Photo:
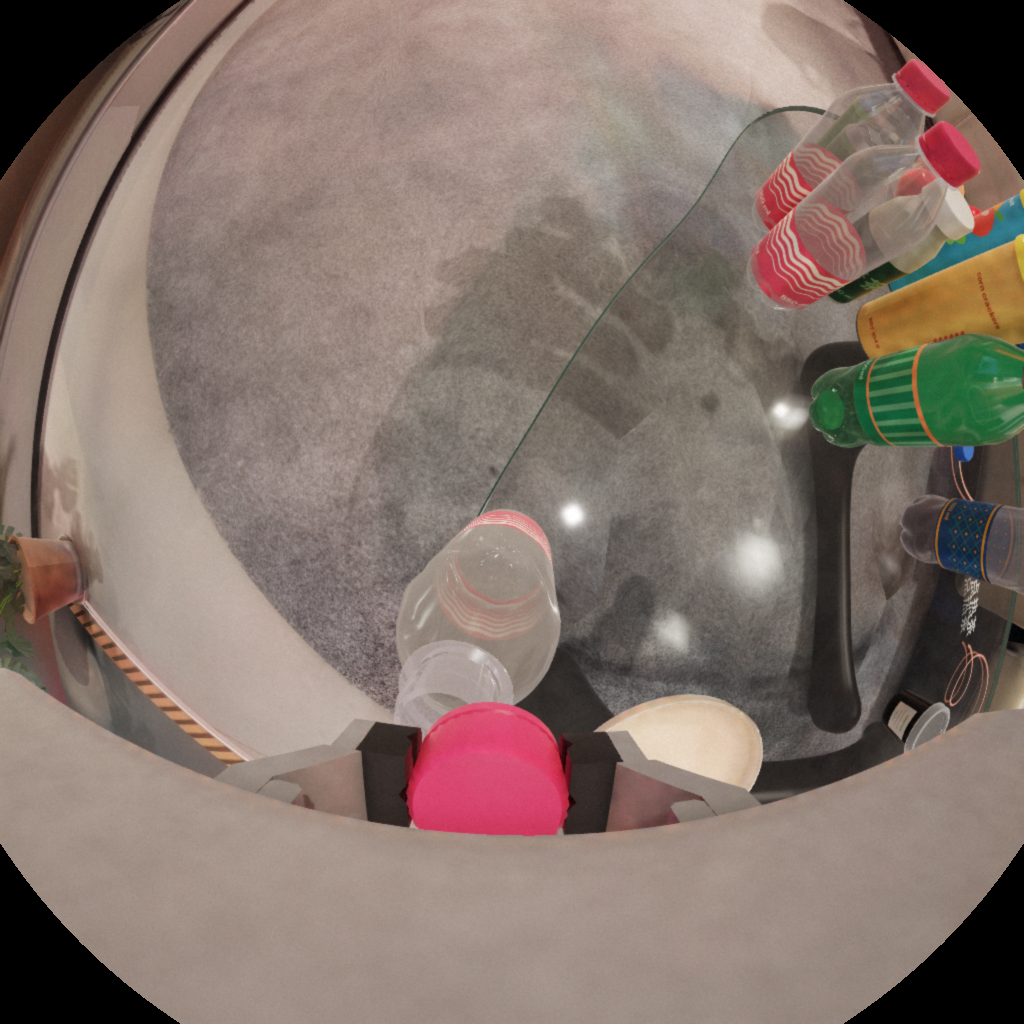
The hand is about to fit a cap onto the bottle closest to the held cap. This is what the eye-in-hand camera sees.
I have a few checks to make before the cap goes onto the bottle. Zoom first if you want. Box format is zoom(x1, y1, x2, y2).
zoom(350, 580, 680, 910)
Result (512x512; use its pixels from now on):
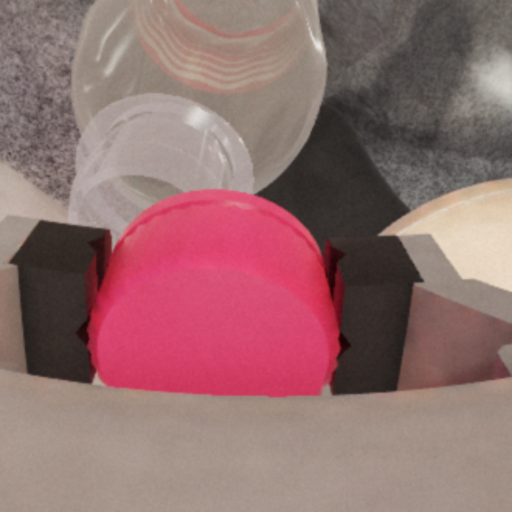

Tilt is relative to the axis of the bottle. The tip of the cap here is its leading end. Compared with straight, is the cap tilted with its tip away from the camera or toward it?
It's tilted with its tip away from the camera.

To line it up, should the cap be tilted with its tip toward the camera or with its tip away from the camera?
Tilt it 11° with its tip toward the camera.

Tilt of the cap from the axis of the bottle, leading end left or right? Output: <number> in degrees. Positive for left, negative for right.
+2

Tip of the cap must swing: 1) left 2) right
2
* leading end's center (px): [217, 284]
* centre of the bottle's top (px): [143, 231]
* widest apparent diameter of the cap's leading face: 217 px
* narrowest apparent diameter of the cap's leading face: 176 px
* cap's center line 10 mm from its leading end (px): [214, 321]
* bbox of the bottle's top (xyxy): [66, 164, 222, 289]
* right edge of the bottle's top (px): [222, 251]
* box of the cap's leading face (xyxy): [109, 189, 325, 366]
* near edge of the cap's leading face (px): [242, 192]
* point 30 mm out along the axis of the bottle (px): [95, 364]
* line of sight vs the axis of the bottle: 38°
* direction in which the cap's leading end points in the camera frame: [-0.02, 0.07, 1.00]
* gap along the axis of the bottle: 0.011 m
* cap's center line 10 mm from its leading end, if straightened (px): [209, 331]
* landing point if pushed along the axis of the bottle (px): [224, 240]
